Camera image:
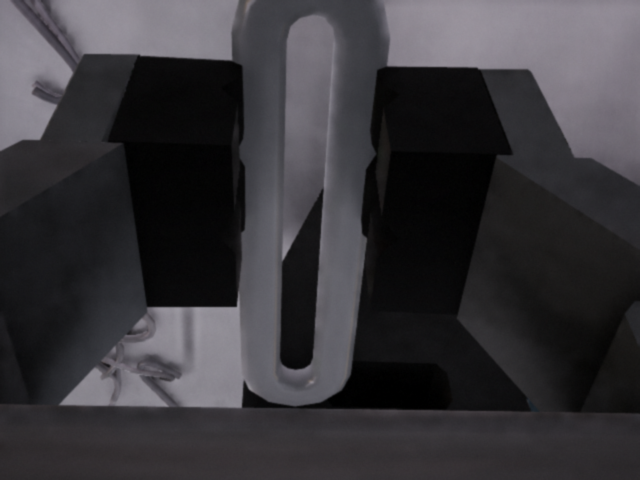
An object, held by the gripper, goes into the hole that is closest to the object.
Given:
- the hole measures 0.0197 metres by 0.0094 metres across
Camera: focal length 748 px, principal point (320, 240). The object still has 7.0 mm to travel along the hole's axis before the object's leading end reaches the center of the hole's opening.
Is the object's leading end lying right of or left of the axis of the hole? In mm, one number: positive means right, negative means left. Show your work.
Leading end at (294, 399), hole at (386, 384)
Gap along the axis ≈ 7.0 mm
Pushed straight in, it lands at (292, 432)
Its miss has a component of 86.5 px left
Scale that way ≈ 6.8 px/mm
Offset = 86.5 / 6.8 = 12.7 mm
=> -12.7

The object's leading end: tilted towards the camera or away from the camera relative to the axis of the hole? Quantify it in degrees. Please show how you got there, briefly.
If it were straight, the object would be seen about 41° from end-on
It's seen about 37° from end-on
Its rear end leans 41 - 37 = 4° towards the camera, so its leading end points away from the camera
=> away, 4°

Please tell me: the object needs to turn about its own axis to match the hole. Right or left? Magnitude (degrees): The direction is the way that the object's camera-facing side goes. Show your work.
Across its leading end, its midline runs from (264, 399) to (324, 399)
Matched to the hole, that would run from (264, 399) to (324, 399)
So it's rolled about 0°
=> 0°

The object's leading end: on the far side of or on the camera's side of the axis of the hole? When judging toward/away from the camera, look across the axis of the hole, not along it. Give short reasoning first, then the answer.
Leading end at (294, 399), hole at (386, 384)
Gap along the axis ≈ 7.0 mm
Pushed straight in, it lands at (292, 432)
Its miss has a component of 62.2 px towards the camera
Scale that way ≈ 5.24 px/mm
Offset = 62.2 / 5.24 = 11.9 mm
=> camera's side

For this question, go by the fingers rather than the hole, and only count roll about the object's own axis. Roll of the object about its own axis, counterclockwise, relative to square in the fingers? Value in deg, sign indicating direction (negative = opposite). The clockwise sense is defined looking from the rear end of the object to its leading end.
1

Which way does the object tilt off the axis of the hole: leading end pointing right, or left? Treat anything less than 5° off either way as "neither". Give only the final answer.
neither
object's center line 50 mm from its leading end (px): (309, 64)
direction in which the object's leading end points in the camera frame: [-0.05, 0.76, 0.65]
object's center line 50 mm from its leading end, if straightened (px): (324, 49)
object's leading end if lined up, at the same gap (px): (392, 352)
